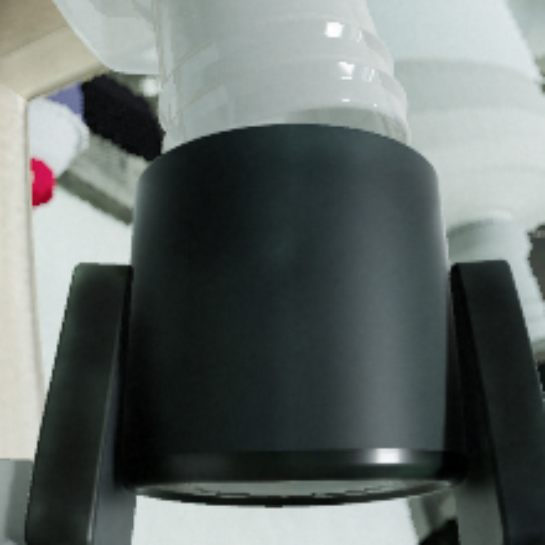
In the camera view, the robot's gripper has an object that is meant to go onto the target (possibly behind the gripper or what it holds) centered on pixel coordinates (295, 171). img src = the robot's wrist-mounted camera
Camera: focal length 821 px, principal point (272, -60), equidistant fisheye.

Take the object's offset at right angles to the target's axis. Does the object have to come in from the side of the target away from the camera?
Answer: No
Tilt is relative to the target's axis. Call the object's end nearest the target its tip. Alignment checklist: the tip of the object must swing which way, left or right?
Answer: left
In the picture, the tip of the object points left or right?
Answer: right
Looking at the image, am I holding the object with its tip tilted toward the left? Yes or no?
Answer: No
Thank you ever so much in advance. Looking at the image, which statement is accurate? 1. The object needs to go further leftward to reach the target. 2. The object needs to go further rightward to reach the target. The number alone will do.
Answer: 2
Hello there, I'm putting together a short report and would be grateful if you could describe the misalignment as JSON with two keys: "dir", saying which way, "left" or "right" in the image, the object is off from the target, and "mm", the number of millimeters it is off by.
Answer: {"dir": "left", "mm": 2}
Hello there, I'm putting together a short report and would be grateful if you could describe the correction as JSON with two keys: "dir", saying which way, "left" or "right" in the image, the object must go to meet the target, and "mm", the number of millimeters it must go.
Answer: {"dir": "right", "mm": 2}
